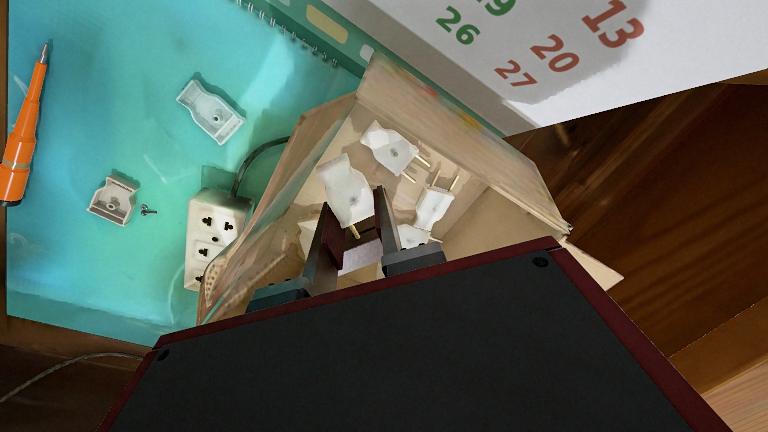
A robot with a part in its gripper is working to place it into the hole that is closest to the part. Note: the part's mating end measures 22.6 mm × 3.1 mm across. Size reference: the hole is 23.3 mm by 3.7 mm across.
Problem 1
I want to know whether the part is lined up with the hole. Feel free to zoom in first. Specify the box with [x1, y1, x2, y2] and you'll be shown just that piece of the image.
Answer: [290, 120, 440, 270]
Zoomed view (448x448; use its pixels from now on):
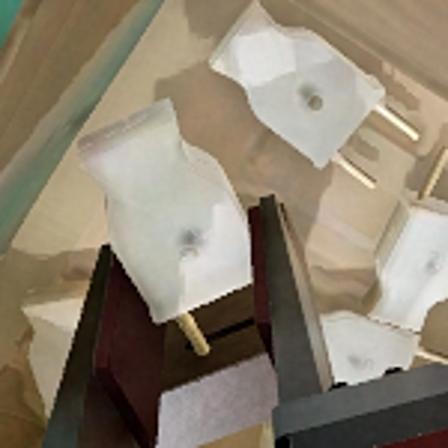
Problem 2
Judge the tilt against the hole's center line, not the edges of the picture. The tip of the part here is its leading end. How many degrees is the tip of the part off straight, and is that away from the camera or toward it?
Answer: 9°, away from the camera
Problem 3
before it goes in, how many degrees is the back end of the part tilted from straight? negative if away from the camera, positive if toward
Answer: +9°
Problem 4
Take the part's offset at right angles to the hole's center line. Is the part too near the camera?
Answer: Yes
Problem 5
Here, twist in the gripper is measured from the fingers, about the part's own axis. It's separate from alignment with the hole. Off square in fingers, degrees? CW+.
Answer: -8°
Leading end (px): (240, 335)
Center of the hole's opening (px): (227, 331)
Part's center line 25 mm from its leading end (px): (197, 260)
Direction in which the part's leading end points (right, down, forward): [0.35, 0.70, 0.62]
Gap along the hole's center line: 1 mm
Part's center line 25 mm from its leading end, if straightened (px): (196, 250)
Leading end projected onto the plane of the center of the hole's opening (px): (242, 339)
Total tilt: 10 degrees
